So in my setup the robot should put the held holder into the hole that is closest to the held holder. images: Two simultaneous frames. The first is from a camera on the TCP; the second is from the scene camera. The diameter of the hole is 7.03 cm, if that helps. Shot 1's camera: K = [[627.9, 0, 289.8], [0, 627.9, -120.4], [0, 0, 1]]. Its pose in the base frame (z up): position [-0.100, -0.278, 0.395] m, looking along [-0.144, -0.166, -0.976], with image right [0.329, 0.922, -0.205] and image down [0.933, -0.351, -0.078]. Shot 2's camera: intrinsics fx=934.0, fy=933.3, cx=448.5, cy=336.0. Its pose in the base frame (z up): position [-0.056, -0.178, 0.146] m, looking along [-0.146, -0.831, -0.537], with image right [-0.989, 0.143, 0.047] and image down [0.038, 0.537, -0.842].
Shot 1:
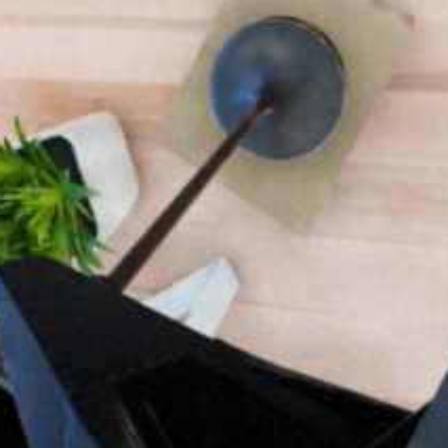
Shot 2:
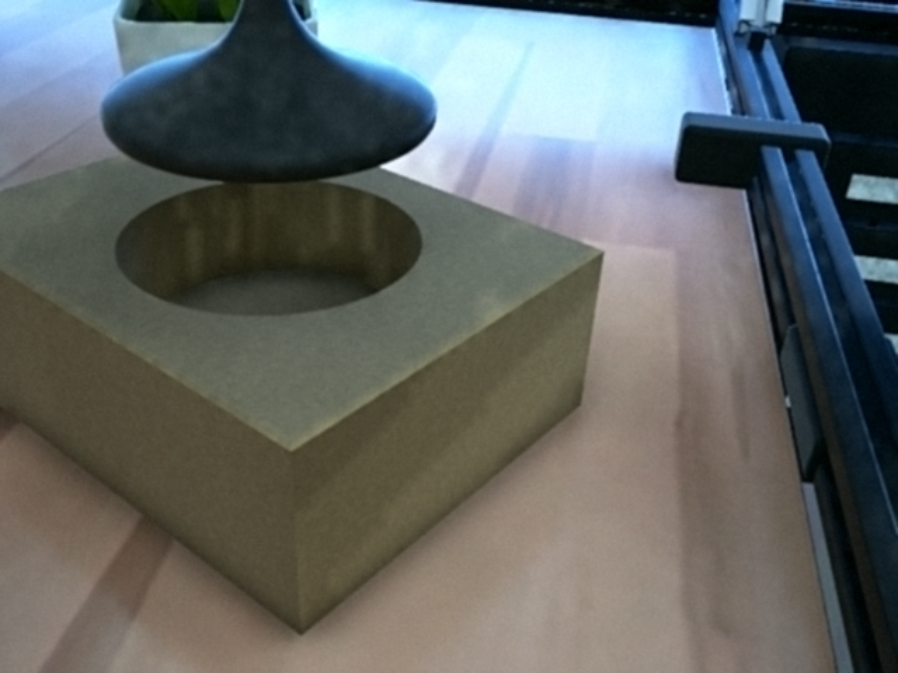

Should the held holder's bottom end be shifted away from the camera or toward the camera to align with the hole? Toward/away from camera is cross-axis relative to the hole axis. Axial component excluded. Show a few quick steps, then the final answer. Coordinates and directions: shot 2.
Shot 2: leading end at (274, 117), hole at (272, 237)
Shot 1: leading end at (276, 87), hole at (283, 80)
Let g be the gap along the axis, d the offset away from shot 2's camera, and s the offset to the right in shot 2
s ≈ 1.9 mm
In shot 2 it looks 25.5 mm out along the axis: 0.89 g + 0.45 d = 25.5
In shot 1 it looks 4.9 mm out along the axis: 0.31 g + 0.86 d - 0.41 s = 4.9
Solving: g = 31.0 mm, d = -4.6 mm
Final answer: Away

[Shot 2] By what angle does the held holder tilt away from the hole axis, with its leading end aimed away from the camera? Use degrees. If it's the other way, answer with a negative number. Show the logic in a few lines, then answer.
If it were straight, the held holder would be seen about 71° from end-on
It's seen about 70° from end-on
Its tail end leans 71 - 70 = 1° toward the camera, so its leading end points away from the camera
Final answer: +1

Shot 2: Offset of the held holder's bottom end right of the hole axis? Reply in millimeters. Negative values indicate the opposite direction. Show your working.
Leading end at (274, 117), hole at (272, 237)
Gap along the axis ≈ 30.7 mm
Pushed straight in, it lands at (281, 246)
Its miss has a component of 8.2 px right
Scale that way ≈ 4.37 px/mm
Offset = 8.2 / 4.37 = 1.9 mm
Final answer: +1.9

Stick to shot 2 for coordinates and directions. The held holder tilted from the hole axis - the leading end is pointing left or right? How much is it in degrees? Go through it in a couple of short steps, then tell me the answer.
Leading end at (274, 117)
10 mm back along its center line: (270, 70)
If it were straight, that would be at (271, 70)
The difference has a component of 0.6 px left
At about 4.91 px/mm, that's 0.6 / 4.91 = 0.1 mm
Its tail end leans asin(0.1 / 10) = 1° that way, so its leading end points right
Final answer: 1 degree right
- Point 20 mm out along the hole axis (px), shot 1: (274, 89)
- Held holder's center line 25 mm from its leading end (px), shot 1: (265, 101)
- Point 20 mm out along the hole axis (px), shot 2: (267, 157)
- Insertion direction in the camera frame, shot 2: [-0.05, 0.84, 0.54]
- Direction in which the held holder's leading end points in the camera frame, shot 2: [-0.04, 0.83, 0.55]
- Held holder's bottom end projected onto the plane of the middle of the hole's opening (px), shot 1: (289, 74)
